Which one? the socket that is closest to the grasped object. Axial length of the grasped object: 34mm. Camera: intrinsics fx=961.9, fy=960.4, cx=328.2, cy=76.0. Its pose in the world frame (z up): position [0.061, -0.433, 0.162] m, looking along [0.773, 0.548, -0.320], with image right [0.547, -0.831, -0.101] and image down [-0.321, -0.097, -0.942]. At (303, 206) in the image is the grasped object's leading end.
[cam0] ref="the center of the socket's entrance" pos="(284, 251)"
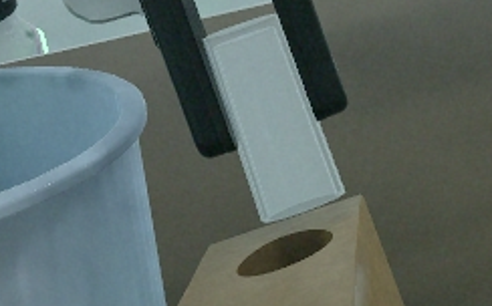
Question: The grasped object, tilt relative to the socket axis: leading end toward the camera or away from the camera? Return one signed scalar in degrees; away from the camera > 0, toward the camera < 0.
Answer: -8
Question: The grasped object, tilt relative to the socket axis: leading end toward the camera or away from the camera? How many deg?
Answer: Toward, 8°
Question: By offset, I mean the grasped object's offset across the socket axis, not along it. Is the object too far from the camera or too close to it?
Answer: Too far from the camera, by 7 mm.
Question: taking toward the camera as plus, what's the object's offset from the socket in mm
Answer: -7 mm
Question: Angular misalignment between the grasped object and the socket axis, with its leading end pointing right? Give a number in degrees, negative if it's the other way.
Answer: -2
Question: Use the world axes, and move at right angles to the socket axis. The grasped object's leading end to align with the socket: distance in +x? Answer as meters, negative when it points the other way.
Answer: -0.009
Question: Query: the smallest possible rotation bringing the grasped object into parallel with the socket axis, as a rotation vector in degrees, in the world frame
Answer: [4, -7, 2]
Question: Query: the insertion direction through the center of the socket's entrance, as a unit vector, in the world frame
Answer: [0.00, -0.30, -0.95]
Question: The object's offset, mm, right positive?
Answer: 6 mm
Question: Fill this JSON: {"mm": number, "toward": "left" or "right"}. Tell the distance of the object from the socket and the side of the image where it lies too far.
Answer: {"mm": 6, "toward": "right"}
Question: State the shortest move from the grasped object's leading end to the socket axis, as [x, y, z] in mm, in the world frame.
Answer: [-9.2, -0.5, 0.2]
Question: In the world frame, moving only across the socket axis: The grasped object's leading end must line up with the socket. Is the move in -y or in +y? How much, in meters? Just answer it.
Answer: -y, 0.001 m
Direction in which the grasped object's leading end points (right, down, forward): [0.33, 0.94, 0.00]
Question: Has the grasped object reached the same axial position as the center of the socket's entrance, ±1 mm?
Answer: No
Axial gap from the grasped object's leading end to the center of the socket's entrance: 0.004 m
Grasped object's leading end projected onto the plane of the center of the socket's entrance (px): (311, 228)
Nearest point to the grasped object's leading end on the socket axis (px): (275, 229)
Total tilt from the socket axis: 8°
